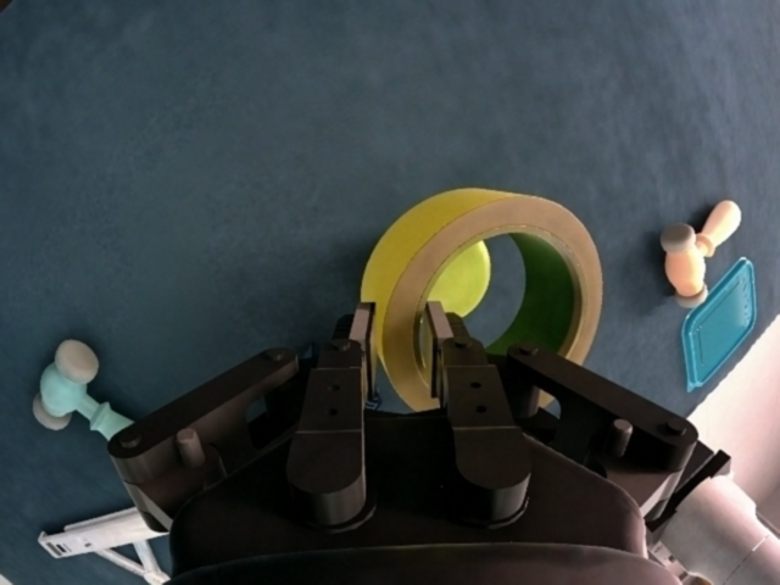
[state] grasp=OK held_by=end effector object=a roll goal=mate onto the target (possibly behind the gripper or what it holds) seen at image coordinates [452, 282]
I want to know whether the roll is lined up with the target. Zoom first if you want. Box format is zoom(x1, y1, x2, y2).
zoom(280, 90, 570, 380)
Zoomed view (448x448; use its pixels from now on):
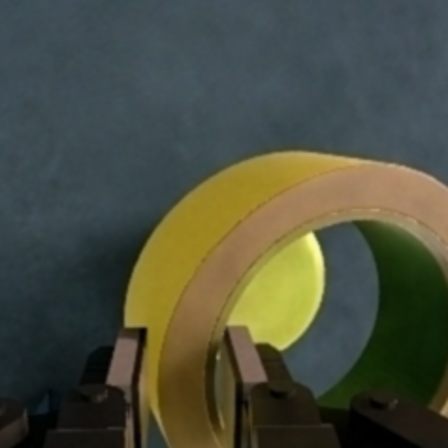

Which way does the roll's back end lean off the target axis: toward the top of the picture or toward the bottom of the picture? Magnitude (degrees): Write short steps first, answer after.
Leading end at (281, 308)
30 mm back along its center line: (321, 338)
If it were straight, that would be at (317, 335)
The difference has a component of 2.8 px toward the bottom of the picture
At about 3.33 px/mm, that's 2.8 / 3.33 = 0.8 mm
Its back end leans asin(0.8 / 30) = 2° that way, so its leading end points toward the top of the picture
Answer: down, 2°

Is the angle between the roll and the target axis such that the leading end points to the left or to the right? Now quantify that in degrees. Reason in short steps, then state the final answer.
Leading end at (281, 308)
30 mm back along its center line: (321, 338)
If it were straight, that would be at (317, 335)
The difference has a component of 4.3 px to the right
At about 3.17 px/mm, that's 4.3 / 3.17 = 1.4 mm
Its back end leans asin(1.4 / 30) = 3° that way, so its leading end points to the left
Answer: left, 3°

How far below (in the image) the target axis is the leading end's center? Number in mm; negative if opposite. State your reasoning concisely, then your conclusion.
Leading end at (281, 308), target at (266, 296)
Gap along the axis ≈ 3.5 mm
Pushed straight on, it lands at (277, 305)
Its miss has a component of 9.5 px toward the bottom of the picture
Scale that way ≈ 2.9 px/mm
Offset = 9.5 / 2.9 = 3.3 mm
Answer: 3.3

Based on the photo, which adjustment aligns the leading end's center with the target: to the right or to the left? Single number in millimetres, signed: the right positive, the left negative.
-4.3

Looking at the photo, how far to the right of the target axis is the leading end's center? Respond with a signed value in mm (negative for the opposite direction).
4.3
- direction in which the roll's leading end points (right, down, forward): [-0.22, -0.29, 0.93]
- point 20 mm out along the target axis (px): (287, 312)
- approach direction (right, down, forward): [-0.18, -0.27, 0.95]
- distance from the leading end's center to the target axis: 5.4 mm
